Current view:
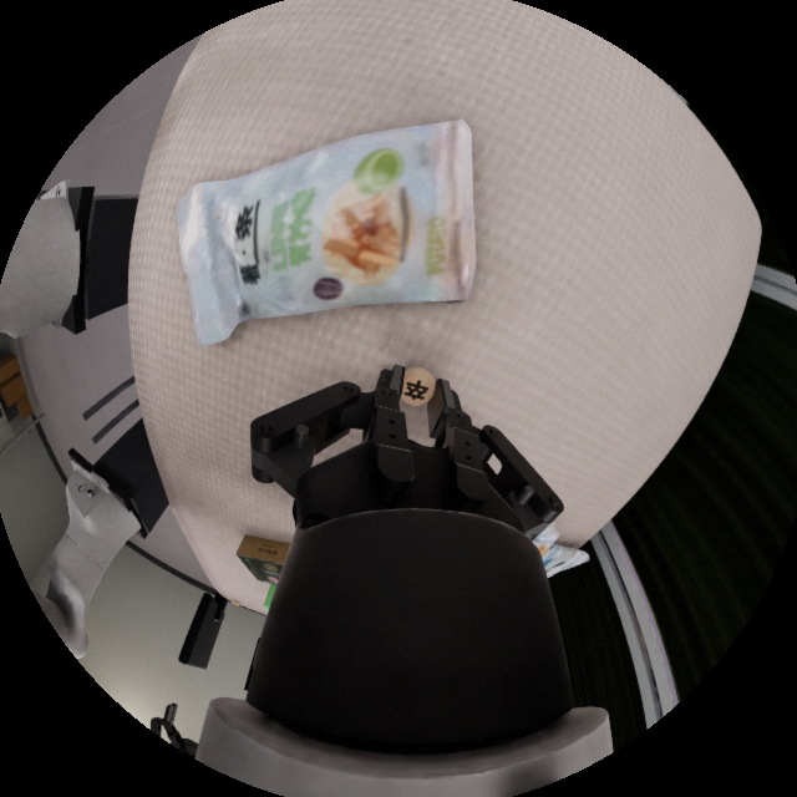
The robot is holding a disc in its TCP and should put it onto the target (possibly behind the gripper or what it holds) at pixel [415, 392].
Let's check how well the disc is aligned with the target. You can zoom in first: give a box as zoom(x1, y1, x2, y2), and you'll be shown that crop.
zoom(360, 310, 490, 440)
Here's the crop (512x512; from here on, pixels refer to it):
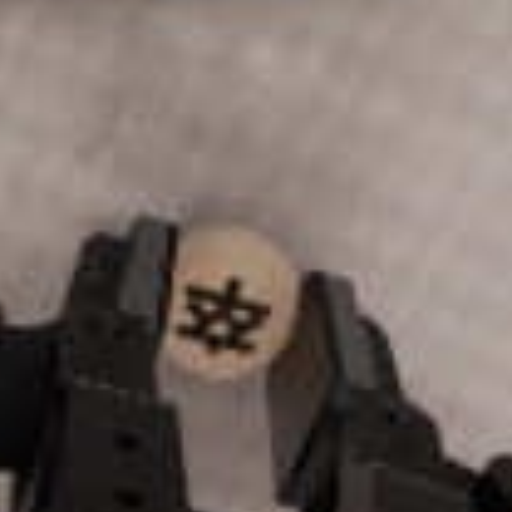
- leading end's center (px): [222, 287]
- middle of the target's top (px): [221, 324]
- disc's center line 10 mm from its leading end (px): [223, 314]
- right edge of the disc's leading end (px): [292, 286]
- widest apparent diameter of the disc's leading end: 139 px
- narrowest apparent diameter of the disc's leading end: 125 px
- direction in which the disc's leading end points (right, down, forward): [0.05, -0.48, 0.88]
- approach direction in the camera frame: [0.05, -0.49, 0.87]
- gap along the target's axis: 3.9 mm
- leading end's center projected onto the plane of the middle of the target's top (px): [222, 277]
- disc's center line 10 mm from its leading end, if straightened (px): [223, 314]
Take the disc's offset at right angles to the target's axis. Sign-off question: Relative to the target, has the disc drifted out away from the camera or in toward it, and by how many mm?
In toward the camera, 9.2 mm
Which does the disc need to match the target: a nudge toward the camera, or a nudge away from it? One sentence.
It needs a nudge away from the camera.
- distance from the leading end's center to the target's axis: 9.2 mm
